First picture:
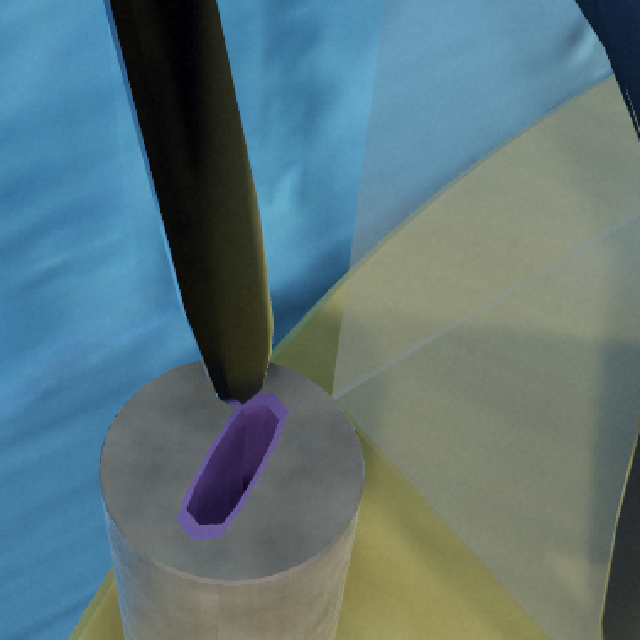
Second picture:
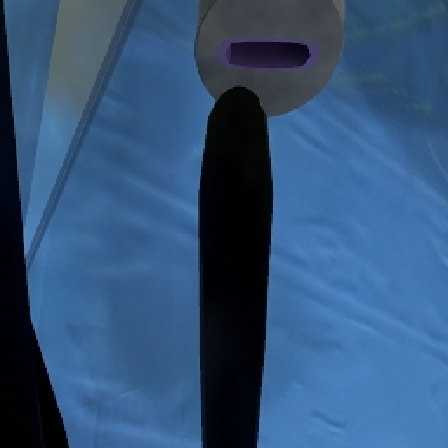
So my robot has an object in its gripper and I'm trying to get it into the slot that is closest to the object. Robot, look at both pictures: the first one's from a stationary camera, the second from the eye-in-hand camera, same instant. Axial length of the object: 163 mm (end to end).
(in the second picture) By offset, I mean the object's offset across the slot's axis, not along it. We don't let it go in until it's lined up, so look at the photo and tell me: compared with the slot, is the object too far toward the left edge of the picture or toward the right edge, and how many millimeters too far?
Toward the left edge, 5 mm

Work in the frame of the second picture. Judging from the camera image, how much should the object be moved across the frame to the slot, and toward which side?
5 mm toward the right

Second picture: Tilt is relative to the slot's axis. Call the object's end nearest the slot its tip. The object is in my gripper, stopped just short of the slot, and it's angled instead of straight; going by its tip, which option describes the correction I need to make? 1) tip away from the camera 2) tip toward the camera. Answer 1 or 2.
1

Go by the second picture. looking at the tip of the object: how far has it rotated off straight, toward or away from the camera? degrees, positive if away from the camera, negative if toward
-8°
